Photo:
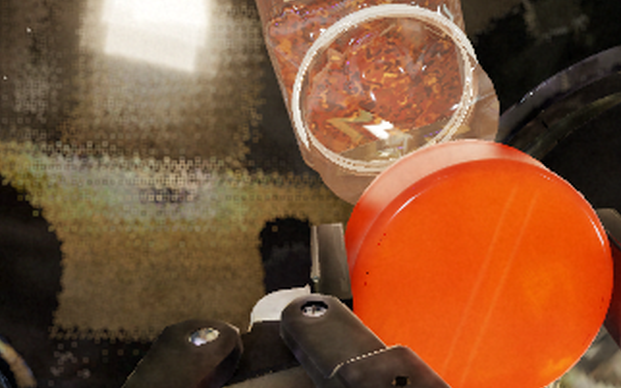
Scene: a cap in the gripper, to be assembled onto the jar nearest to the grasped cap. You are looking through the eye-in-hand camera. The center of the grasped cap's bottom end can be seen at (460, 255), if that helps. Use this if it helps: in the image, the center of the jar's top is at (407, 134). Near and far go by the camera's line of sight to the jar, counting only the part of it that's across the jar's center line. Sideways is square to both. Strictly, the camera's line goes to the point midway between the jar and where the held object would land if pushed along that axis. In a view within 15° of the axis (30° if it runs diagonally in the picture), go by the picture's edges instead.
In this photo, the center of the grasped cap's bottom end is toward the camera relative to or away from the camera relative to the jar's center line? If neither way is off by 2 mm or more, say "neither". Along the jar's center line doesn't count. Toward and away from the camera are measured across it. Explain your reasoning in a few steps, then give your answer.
Leading end at (460, 255), jar at (407, 134)
Gap along the axis ≈ 32.4 mm
Pushed straight on, it lands at (421, 177)
Its miss has a component of 44.8 px away from the camera
Scale that way ≈ 3.0 px/mm
Offset = 44.8 / 3.0 = 14.9 mm
Answer: Away

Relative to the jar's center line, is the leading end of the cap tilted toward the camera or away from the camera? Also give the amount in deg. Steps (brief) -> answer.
If it were straight, the cap would be seen about 46° from end-on
It's seen about 25° from end-on
Its rear end leans 46 - 25 = 21° toward the camera, so its leading end points away from the camera
Answer: Away, 21 deg
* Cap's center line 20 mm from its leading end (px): (484, 289)
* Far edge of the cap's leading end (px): (511, 349)
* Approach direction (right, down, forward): [-0.19, -0.55, 0.81]
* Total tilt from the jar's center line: 22 deg
